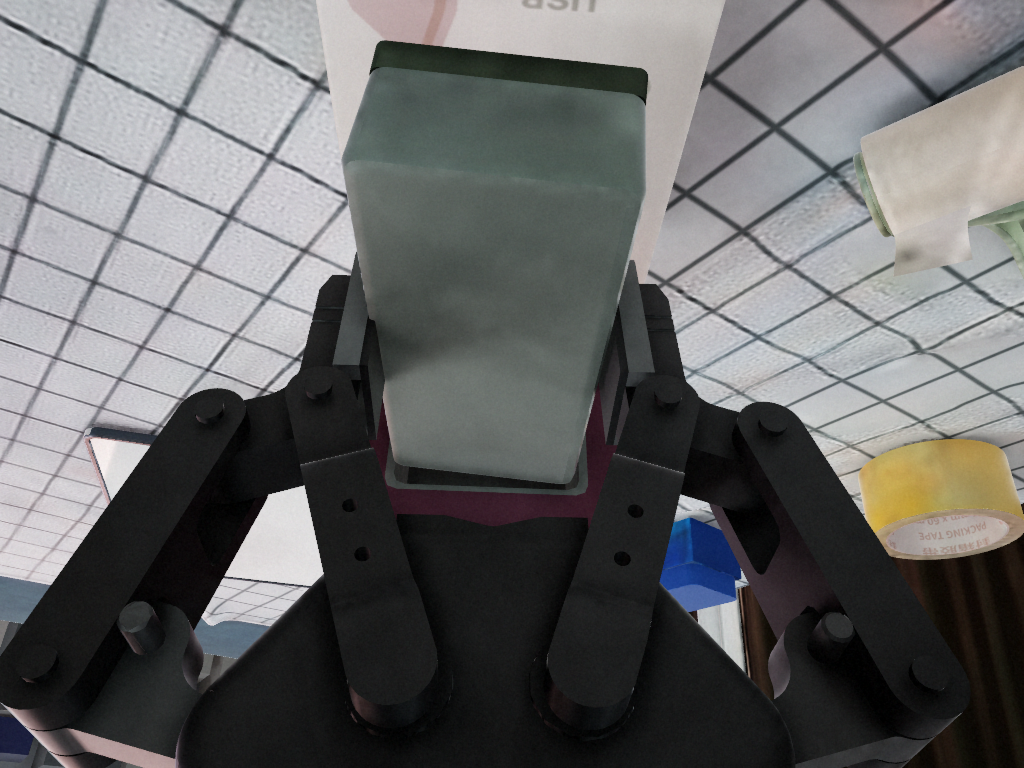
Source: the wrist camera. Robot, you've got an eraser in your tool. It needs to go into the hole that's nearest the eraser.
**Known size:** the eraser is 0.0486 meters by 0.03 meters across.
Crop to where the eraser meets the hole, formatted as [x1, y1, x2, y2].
[160, 30, 760, 630]
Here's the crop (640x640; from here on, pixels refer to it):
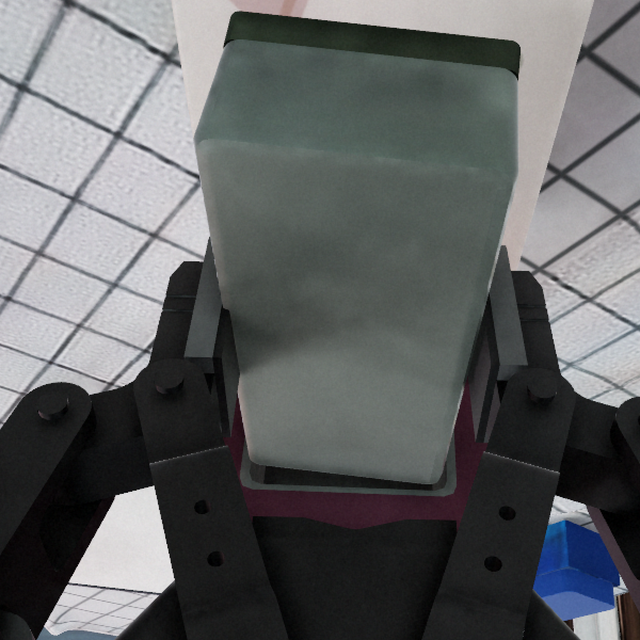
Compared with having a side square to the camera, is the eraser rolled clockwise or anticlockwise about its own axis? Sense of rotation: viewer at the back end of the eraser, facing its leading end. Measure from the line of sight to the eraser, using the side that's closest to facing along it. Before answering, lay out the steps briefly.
Across its leading end, its midline runs from (261, 414) to (440, 435)
Square to the camera, that would run from (260, 421) to (440, 429)
So it's rolled about 5° clockwise
Final answer: Clockwise
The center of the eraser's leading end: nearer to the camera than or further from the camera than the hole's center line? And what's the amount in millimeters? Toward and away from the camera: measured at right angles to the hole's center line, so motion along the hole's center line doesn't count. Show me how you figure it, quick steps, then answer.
Leading end at (350, 425), hole at (350, 431)
Gap along the axis ≈ 0.5 mm
Pushed straight in, it lands at (350, 426)
Its miss has a component of 5.7 px further from the camera
Scale that way ≈ 3.43 px/mm
Offset = 5.7 / 3.43 = 1.7 mm
Final answer: 1.7 mm further
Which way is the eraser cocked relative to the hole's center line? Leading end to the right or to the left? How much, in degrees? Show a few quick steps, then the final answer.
Leading end at (350, 425)
50 mm back along its center line: (355, 313)
If it were straight, that would be at (355, 314)
The difference has a component of 0.1 px to the right
At about 4.75 px/mm, that's 0.1 / 4.75 = 0.0 mm
Its back end leans asin(0.0 / 50) = 0° that way
Final answer: 0°
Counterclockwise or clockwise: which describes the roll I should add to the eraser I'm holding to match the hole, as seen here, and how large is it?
Counterclockwise, 5°.
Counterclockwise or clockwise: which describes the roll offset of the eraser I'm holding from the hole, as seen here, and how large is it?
Clockwise, 5°.
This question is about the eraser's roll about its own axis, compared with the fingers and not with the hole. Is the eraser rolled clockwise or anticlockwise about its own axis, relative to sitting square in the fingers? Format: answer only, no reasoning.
Clockwise
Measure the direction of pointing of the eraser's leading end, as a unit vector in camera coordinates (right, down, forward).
[-0.04, 0.52, 0.86]
